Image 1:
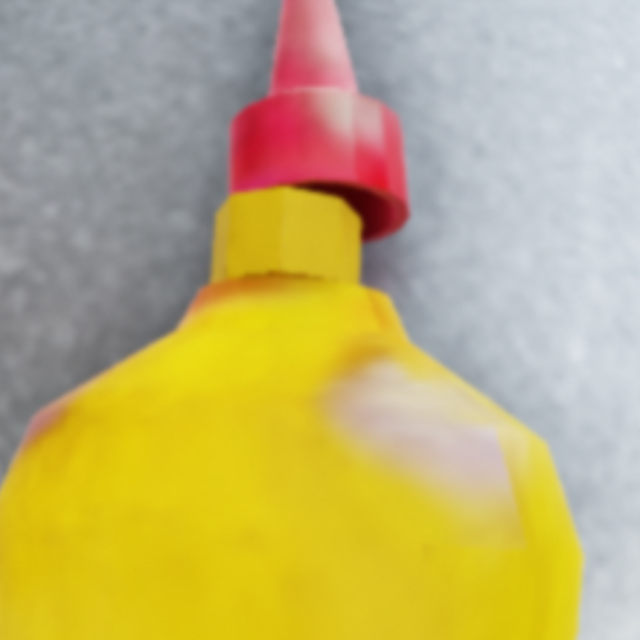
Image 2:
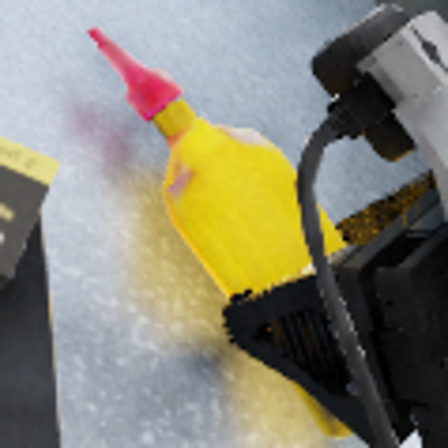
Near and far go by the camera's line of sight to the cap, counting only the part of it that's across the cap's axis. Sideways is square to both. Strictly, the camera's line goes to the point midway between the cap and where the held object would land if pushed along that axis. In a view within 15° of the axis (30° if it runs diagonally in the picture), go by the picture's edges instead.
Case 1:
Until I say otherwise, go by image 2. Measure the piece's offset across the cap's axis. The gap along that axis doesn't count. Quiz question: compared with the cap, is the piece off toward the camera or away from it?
Toward it
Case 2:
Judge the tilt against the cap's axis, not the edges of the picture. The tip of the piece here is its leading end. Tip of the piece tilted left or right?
Right
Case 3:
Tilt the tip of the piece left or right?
Left
